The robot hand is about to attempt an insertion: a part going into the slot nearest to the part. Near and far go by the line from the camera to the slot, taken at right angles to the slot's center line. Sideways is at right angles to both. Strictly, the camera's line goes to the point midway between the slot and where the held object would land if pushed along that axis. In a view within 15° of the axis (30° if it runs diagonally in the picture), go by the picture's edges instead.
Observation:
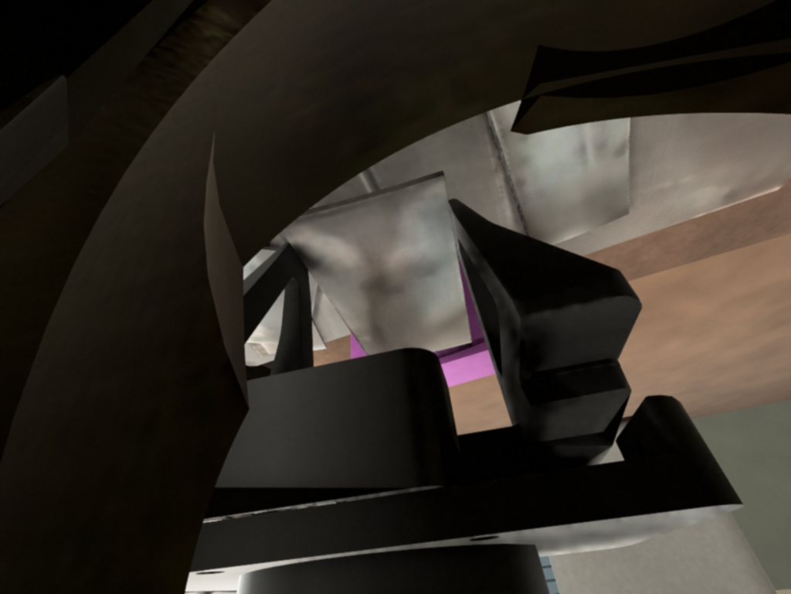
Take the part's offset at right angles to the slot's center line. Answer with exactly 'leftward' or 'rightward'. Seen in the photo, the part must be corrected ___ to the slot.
rightward
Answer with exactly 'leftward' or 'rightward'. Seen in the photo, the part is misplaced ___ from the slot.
leftward
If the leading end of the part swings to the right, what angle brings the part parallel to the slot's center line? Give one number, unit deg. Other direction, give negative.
+11
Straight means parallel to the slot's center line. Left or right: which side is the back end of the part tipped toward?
Right
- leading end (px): x=420, y=351
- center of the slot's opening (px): x=437, y=355
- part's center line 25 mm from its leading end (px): x=411, y=330
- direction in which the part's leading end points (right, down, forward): [0.25, 0.58, 0.78]
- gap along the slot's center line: 18.0 mm
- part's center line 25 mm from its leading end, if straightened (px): x=402, y=333
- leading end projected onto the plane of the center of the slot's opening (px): x=432, y=362
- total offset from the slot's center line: 5.8 mm
